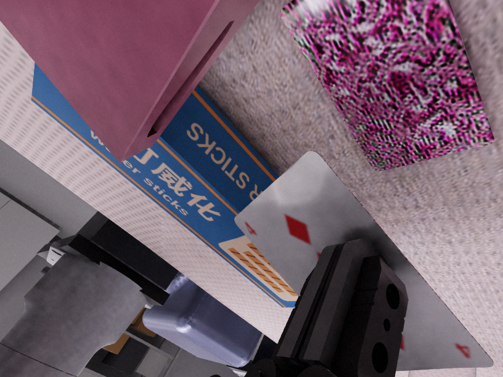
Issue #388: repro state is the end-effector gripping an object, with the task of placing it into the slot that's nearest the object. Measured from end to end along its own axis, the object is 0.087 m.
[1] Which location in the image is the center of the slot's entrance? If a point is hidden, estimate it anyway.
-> (179, 92)
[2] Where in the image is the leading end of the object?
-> (264, 190)
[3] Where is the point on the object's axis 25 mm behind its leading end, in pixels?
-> (312, 245)
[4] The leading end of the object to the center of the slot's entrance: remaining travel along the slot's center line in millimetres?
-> 38.0 mm
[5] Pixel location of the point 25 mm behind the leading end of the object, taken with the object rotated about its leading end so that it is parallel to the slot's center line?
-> (306, 247)
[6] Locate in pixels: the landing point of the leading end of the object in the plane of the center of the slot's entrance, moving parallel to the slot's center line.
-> (192, 91)
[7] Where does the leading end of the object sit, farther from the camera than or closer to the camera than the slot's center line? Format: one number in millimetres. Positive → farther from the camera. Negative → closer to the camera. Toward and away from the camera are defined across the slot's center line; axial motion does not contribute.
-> 6.9
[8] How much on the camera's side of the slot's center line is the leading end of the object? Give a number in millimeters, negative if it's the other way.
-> -6.9
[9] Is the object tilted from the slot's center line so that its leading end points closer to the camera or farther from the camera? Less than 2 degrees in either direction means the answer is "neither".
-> farther
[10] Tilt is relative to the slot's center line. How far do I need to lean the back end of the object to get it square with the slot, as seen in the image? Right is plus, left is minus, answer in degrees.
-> -5°
